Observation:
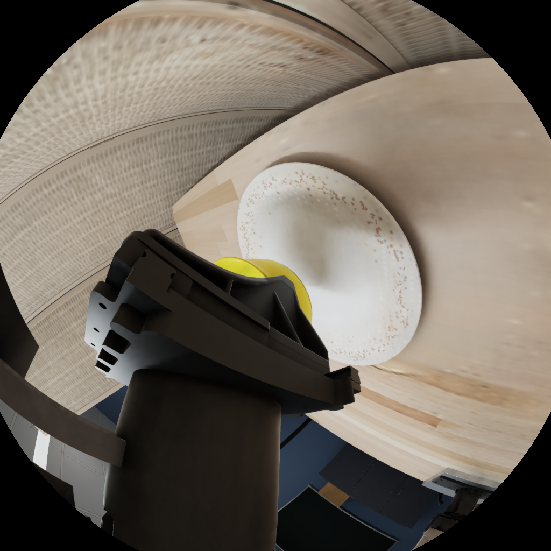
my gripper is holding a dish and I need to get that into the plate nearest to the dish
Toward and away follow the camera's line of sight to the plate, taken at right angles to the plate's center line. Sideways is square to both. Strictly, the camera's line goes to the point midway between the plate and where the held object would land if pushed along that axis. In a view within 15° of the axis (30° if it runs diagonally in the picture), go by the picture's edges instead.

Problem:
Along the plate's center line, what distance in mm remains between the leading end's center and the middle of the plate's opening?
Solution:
48 mm

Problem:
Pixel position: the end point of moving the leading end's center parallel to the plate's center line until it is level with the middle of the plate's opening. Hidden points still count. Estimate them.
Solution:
(303, 281)

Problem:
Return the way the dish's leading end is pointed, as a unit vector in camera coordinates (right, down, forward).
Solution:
[0.61, -0.23, 0.76]

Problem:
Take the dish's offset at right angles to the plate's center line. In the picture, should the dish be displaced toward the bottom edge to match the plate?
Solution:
Yes

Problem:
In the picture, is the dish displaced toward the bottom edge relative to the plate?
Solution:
No

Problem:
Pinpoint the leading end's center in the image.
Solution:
(272, 305)

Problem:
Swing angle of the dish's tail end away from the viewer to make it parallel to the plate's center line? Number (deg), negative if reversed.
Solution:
21

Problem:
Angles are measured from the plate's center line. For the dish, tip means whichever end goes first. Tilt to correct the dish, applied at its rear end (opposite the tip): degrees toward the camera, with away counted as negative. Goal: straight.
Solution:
-21°

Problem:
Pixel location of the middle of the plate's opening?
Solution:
(306, 283)

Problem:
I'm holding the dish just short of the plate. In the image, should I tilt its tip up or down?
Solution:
Up

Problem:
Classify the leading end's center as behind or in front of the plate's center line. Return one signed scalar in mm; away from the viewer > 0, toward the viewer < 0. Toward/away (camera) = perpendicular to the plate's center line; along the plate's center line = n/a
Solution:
2

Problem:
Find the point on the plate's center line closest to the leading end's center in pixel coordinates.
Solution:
(275, 307)

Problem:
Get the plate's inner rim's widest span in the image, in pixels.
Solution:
212 px

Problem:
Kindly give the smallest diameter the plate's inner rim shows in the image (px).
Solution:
140 px
